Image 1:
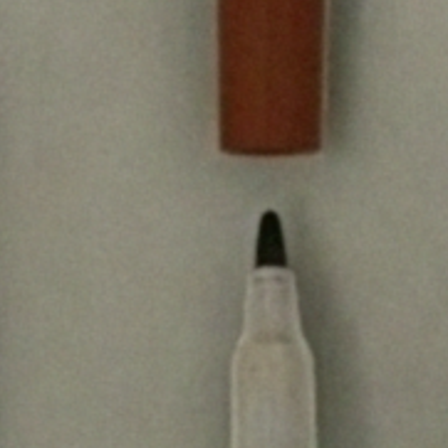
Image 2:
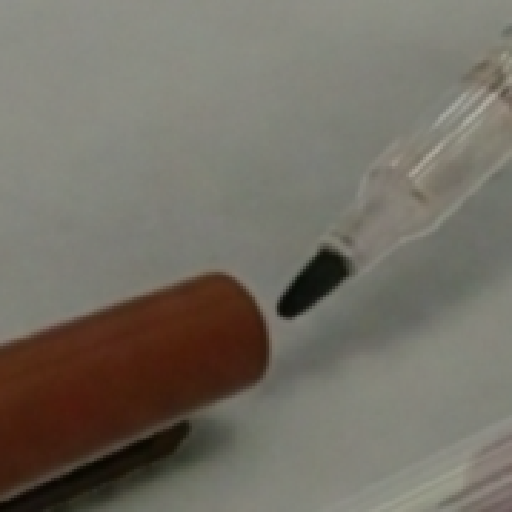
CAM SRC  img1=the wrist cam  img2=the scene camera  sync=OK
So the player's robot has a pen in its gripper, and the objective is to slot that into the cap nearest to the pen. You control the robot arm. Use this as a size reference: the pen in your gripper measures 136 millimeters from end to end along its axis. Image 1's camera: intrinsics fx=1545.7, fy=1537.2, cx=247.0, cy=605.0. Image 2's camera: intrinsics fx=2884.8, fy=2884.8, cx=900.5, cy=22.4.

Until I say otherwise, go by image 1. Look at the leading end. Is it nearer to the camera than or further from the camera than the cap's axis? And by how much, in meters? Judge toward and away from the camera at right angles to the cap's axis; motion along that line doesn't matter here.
0.0005 m further
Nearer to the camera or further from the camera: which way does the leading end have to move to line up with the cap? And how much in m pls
0.0005 m nearer
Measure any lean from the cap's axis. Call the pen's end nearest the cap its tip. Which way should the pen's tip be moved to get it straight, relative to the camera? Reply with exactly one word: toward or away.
toward
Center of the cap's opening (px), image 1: [270, 153]
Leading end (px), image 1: [269, 210]
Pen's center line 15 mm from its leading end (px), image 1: [271, 347]
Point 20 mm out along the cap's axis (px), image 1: [270, 350]
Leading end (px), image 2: [280, 315]
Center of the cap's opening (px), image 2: [229, 330]
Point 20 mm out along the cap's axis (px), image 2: [398, 263]
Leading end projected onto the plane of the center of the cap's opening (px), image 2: [230, 335]
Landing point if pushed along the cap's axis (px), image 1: [270, 153]
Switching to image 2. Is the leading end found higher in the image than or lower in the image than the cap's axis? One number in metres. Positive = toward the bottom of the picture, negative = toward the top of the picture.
0.0004
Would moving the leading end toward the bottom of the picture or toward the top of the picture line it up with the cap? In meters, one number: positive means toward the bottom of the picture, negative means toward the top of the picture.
-0.0004
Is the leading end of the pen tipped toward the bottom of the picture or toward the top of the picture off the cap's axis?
Down
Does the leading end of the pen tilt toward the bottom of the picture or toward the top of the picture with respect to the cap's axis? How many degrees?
21° down
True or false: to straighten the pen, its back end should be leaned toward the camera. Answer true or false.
false
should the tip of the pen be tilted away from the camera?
no
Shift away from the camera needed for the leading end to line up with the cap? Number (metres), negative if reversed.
-0.0002
